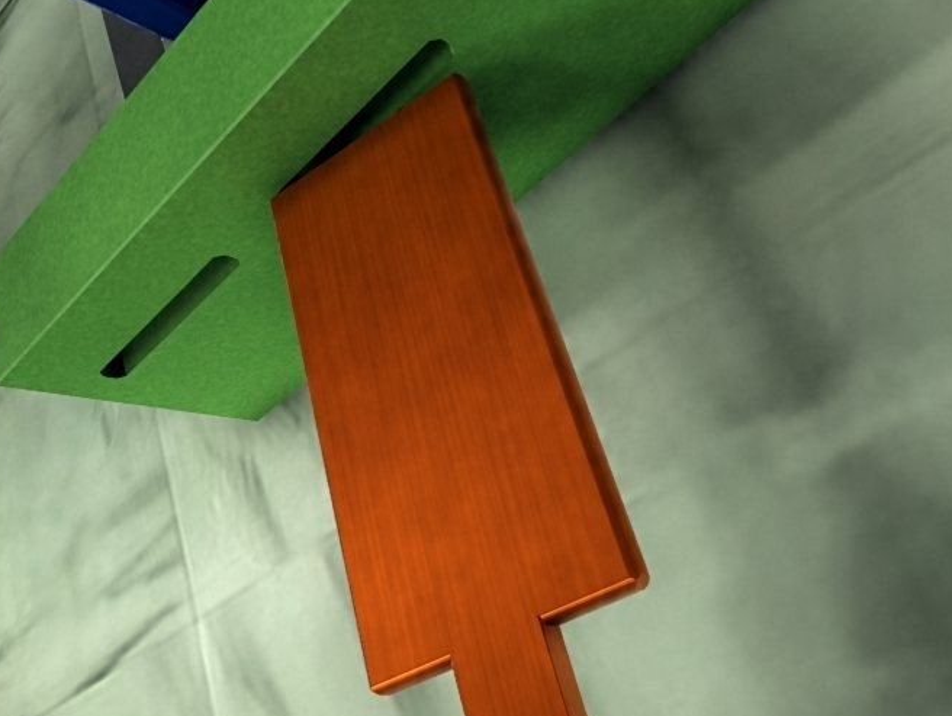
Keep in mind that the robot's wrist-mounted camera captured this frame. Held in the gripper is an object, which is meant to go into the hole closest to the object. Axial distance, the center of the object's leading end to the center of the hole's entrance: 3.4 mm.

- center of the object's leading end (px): (364, 140)
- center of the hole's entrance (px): (361, 127)
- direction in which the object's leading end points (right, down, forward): [-0.25, -0.83, 0.50]
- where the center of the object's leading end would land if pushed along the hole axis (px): (359, 128)
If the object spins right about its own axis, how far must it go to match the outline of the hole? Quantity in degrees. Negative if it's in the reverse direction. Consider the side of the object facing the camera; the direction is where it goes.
-8.9
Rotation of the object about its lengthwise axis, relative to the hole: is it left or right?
right
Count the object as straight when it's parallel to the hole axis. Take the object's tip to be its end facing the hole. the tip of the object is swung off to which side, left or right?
right
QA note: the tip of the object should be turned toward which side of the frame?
Left
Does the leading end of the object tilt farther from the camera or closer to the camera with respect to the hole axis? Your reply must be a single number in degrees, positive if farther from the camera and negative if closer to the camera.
1.3
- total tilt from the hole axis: 5.4°
